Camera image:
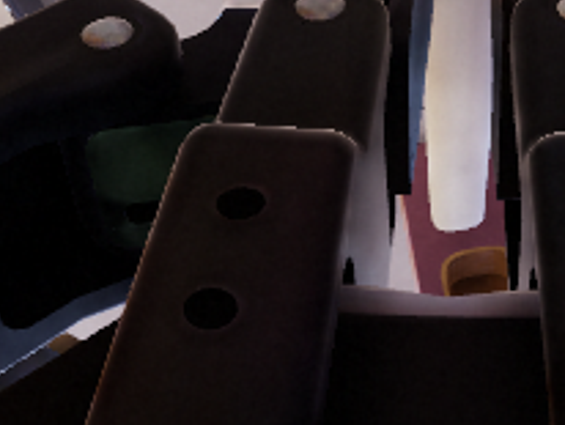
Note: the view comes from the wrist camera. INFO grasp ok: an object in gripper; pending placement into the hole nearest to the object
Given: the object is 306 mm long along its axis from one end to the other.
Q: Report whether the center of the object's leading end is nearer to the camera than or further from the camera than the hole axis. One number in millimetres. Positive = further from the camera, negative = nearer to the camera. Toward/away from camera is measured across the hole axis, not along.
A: 3

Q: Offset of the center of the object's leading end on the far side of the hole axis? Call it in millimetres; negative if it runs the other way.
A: 3

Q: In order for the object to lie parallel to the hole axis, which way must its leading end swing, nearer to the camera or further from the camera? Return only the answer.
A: nearer

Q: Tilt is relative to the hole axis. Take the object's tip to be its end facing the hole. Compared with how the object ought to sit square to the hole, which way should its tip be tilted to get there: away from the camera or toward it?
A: Toward it

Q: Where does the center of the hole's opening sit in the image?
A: (482, 278)

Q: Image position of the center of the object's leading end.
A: (457, 213)

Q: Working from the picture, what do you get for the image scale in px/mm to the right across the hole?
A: 4.3

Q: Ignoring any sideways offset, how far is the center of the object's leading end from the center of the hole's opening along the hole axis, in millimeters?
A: 29 mm

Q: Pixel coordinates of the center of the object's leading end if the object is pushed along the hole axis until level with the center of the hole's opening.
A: (458, 267)

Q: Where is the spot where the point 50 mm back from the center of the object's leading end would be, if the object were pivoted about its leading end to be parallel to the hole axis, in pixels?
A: (453, 83)

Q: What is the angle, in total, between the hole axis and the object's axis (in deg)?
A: 7°
